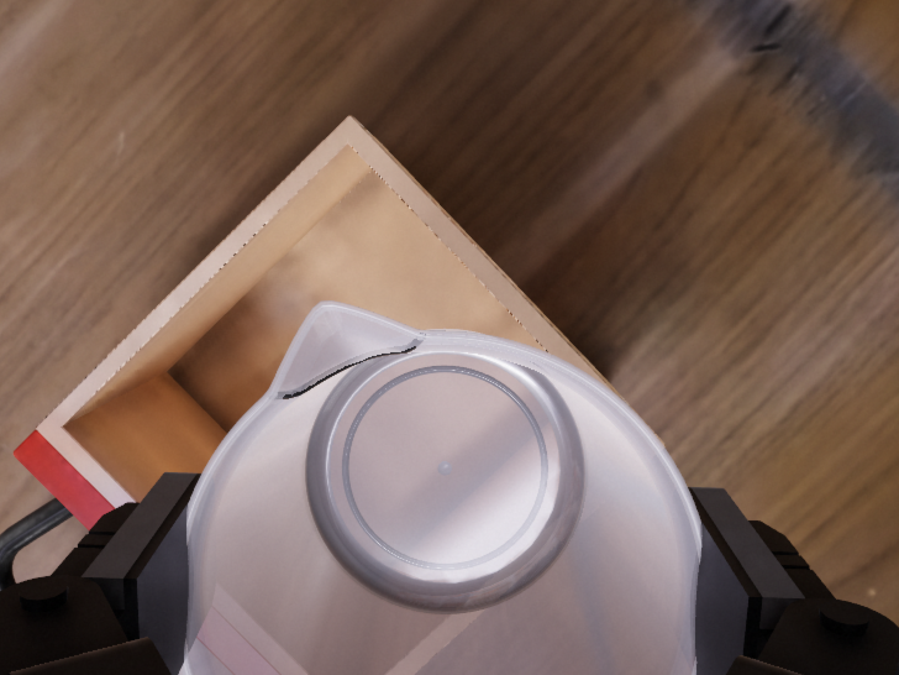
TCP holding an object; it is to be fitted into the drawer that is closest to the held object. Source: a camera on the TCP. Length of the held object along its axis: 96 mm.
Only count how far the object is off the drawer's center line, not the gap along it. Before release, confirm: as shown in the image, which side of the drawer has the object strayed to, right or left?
Right
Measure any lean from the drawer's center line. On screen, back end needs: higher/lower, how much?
Lower, 4°
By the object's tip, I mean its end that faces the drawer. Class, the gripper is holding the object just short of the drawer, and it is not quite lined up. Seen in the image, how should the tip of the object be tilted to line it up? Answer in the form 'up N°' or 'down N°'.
up 4°
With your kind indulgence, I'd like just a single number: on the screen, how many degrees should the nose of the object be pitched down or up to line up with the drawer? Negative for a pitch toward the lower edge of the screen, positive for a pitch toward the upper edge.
+4°
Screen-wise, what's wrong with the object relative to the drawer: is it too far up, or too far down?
It's too far down on the screen.
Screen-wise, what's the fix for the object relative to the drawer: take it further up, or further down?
Take it further up on the screen.
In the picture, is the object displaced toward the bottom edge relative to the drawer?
Yes
